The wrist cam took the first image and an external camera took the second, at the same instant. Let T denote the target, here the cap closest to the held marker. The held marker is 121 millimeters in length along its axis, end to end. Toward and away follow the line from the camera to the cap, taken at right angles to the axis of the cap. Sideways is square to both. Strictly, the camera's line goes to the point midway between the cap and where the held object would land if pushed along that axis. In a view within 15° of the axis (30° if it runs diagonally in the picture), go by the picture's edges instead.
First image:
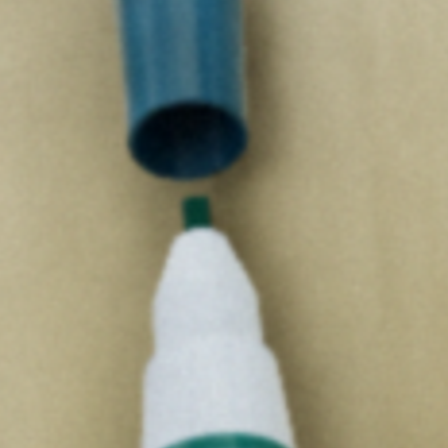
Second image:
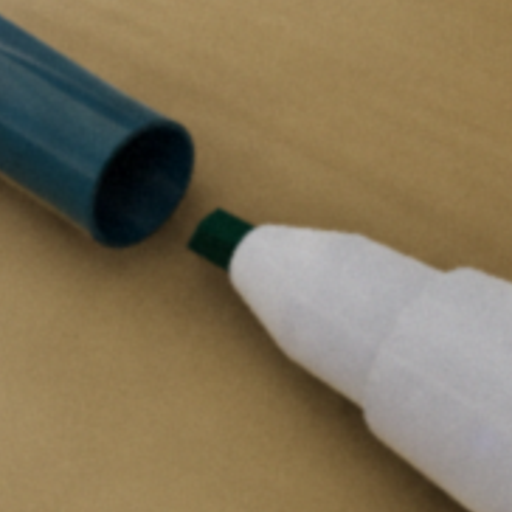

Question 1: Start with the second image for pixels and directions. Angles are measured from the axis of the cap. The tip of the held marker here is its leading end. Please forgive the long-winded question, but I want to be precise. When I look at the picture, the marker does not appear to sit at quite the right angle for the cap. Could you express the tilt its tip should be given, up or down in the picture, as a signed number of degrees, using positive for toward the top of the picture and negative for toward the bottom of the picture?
+2°
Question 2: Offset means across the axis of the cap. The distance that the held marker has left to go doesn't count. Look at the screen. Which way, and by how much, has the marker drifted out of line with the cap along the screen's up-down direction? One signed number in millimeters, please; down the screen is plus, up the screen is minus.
+1.0 mm
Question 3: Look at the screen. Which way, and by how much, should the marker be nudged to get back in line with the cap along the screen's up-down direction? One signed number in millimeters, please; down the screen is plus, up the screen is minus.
-1.0 mm
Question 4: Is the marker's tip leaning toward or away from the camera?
It's leaning away from the camera.
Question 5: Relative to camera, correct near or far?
Near
